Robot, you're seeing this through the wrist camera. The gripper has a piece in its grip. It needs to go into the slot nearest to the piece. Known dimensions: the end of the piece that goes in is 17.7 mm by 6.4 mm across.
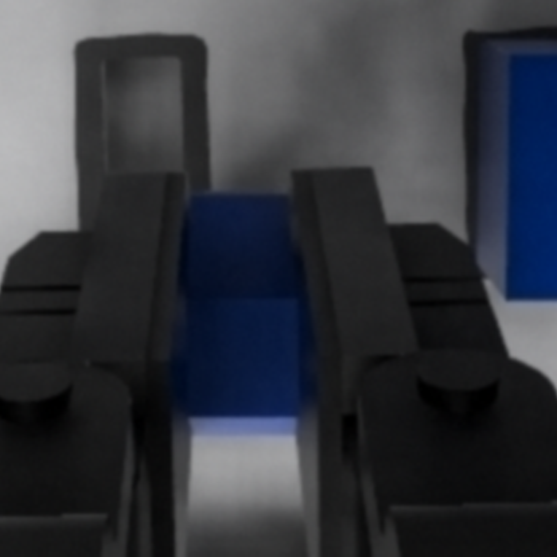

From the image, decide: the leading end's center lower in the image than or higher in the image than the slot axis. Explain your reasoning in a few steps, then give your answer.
Leading end at [239, 287], slot at [143, 163]
Gap along the axis ≈ 2.5 mm
Pushed straight in, it lands at [238, 281]
Its miss has a component of 119.6 px toward the bottom of the picture
Scale that way ≈ 10.81 px/mm
Offset = 119.6 / 10.81 = 11.1 mm
=> Lower
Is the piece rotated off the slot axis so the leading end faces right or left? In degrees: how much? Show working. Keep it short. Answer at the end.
Leading end at [239, 287]
20 mm back along its center line: [241, 340]
If it were straight, that would be at [247, 338]
The difference has a component of 5.9 px left
At about 12.42 px/mm, that's 5.9 / 12.42 = 0.5 mm
Its back end leans asin(0.5 / 20) = 1° that way, so its leading end points right
=> Right, 1°
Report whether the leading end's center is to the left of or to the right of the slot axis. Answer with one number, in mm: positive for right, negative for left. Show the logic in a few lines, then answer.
Leading end at [239, 287], slot at [143, 163]
Gap along the axis ≈ 2.5 mm
Pushed straight in, it lands at [238, 281]
Its miss has a component of 94.8 px right
Scale that way ≈ 10.9 px/mm
Offset = 94.8 / 10.9 = 8.7 mm
=> 8.7
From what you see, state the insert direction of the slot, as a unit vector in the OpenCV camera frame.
[-0.06, -0.05, 1.00]
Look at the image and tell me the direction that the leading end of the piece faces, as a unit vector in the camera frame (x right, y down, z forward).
[-0.03, -0.05, 1.00]
